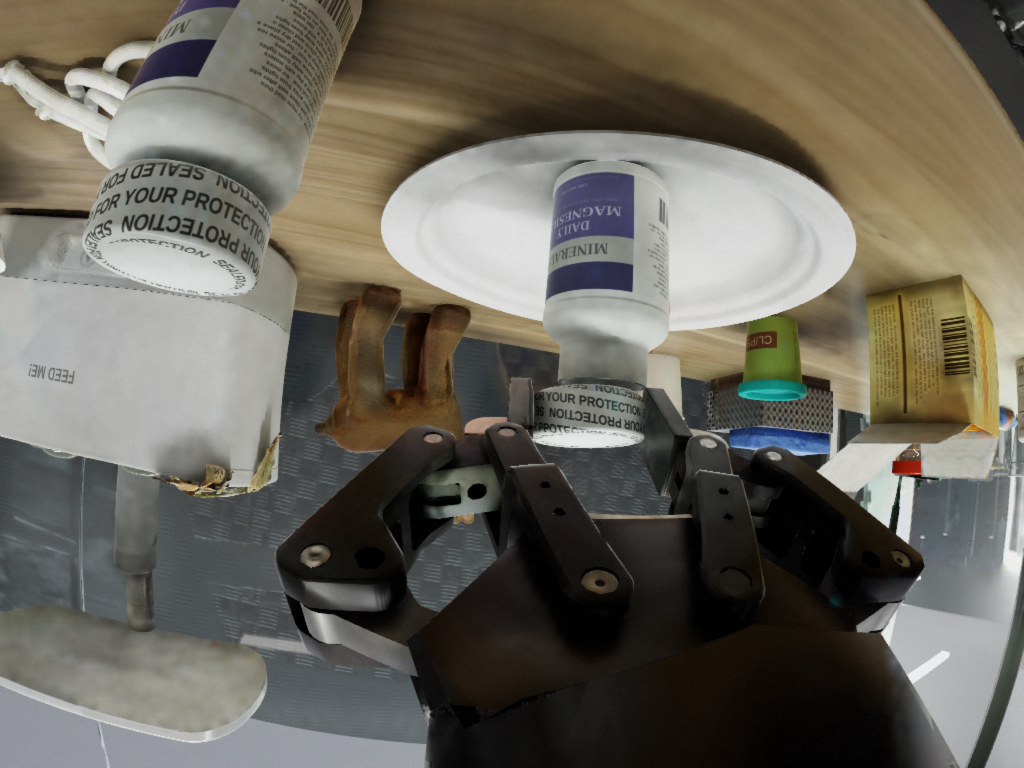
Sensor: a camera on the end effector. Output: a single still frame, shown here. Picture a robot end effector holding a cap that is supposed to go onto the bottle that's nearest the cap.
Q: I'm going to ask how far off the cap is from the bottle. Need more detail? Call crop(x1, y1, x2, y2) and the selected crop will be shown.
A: crop(460, 310, 650, 500)
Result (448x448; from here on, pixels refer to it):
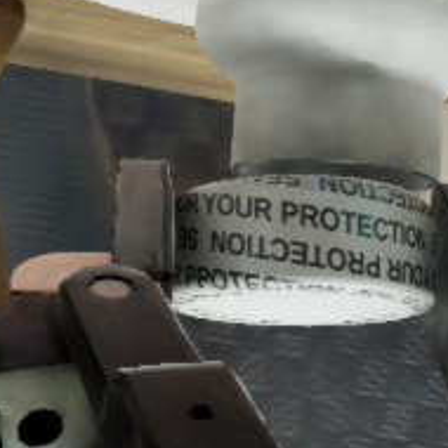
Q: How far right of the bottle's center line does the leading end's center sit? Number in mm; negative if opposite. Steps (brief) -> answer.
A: Leading end at [299, 205], bottle at [334, 178]
Gap along the axis ≈ 5.2 mm
Pushed straight on, it lands at [302, 170]
Its miss has a component of 33.1 px left
Scale that way ≈ 6.67 px/mm
Offset = 33.1 / 6.67 = 5.0 mm
So: -5.0
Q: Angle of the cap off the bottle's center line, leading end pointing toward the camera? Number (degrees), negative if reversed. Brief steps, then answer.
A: If it were straight, the cap would be seen about 83° from end-on
It's seen about 77° from end-on
Its back end leans 83 - 77 = 6° toward the camera, so its leading end points away from the camera
So: -6
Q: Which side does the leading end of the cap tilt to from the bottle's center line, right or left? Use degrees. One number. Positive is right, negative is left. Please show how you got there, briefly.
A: Leading end at [299, 205]
10 mm back along its center line: [298, 273]
If it were straight, that would be at [293, 273]
The difference has a component of 5.1 px right
At about 6.86 px/mm, that's 5.1 / 6.86 = 0.7 mm
Its back end leans asin(0.7 / 10) = 4° that way, so its leading end points left
So: -4
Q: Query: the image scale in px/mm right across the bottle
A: 6.6
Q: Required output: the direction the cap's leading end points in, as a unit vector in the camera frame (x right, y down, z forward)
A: [0.04, -0.97, 0.25]
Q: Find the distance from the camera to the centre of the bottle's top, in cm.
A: 17.7 cm
